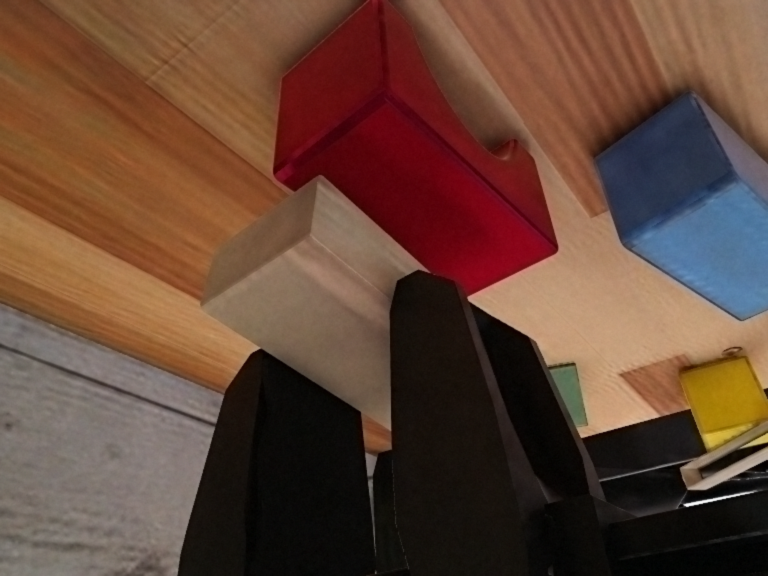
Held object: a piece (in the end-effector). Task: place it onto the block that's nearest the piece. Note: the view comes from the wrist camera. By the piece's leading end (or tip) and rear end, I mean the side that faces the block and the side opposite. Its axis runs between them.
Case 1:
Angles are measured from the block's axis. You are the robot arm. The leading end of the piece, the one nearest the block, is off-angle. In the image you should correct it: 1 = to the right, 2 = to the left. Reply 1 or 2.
2
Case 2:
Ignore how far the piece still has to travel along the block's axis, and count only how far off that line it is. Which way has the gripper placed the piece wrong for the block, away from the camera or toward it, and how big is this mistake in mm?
Toward the camera, 1.1 mm.
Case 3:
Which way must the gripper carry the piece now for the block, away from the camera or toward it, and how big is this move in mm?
Away from the camera, 1.1 mm.
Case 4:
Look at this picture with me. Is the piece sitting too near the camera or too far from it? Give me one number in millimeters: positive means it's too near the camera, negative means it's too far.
+1.1 mm
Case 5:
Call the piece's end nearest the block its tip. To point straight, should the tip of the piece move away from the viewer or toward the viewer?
toward
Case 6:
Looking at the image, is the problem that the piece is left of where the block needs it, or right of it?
It's left of it.
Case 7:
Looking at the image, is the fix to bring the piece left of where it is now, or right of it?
The fix is to bring it right.
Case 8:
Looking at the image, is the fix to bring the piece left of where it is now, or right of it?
The fix is to bring it right.
